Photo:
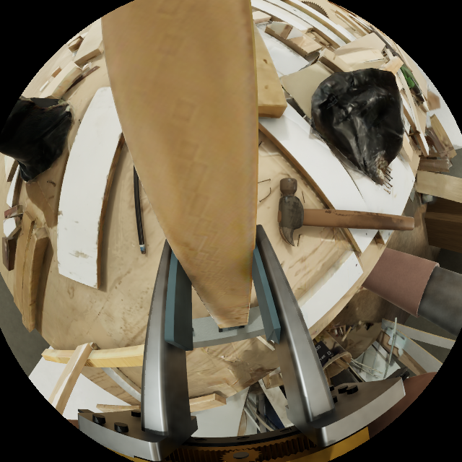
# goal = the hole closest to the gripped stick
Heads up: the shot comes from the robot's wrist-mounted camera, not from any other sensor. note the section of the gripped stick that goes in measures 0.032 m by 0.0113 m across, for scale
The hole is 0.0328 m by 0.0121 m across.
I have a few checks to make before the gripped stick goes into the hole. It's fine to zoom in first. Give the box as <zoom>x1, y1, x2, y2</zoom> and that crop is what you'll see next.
<zoom>190, 260, 290, 360</zoom>
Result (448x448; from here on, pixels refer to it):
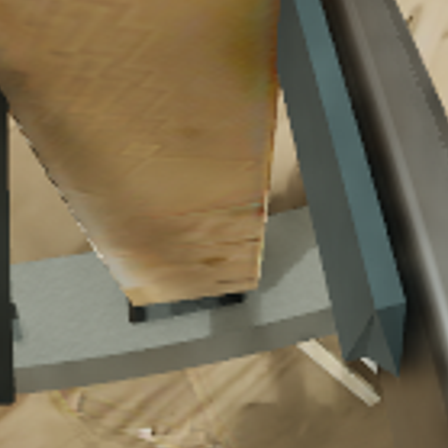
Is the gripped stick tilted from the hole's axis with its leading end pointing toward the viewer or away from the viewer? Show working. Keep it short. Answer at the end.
Leading end at (192, 277)
50 mm back along its center line: (178, 227)
If it were straight, that would be at (175, 209)
The difference has a component of 18.2 px toward the viewer
At about 4.64 px/mm, that's 18.2 / 4.64 = 3.9 mm
Its tail end leans asin(3.9 / 50) = 4° that way, so its leading end points away from the viewer
So: away
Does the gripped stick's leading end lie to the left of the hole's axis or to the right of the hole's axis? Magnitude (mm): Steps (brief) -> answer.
Leading end at (192, 277), hole at (184, 293)
Gap along the axis ≈ 19.7 mm
Pushed straight in, it lands at (197, 296)
Its miss has a component of 11.9 px to the right
Scale that way ≈ 3.64 px/mm
Offset = 11.9 / 3.64 = 3.3 mm
So: 3.3 mm right
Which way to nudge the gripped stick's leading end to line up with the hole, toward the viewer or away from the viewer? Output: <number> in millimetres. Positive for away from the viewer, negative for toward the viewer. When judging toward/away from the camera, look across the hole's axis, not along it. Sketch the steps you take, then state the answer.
Leading end at (192, 277), hole at (184, 293)
Gap along the axis ≈ 19.7 mm
Pushed straight in, it lands at (197, 296)
Its miss has a component of 6.3 px toward the viewer
Scale that way ≈ 3.35 px/mm
Offset = 6.3 / 3.35 = 1.9 mm
So: 1.9
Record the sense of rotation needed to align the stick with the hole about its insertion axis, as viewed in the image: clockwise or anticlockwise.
anticlockwise
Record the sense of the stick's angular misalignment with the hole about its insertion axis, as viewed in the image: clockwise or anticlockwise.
clockwise
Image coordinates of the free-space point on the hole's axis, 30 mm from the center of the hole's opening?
(174, 262)
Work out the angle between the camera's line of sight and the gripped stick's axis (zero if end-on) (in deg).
12
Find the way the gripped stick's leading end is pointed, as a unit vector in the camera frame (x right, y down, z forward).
[0.06, 0.67, 0.74]
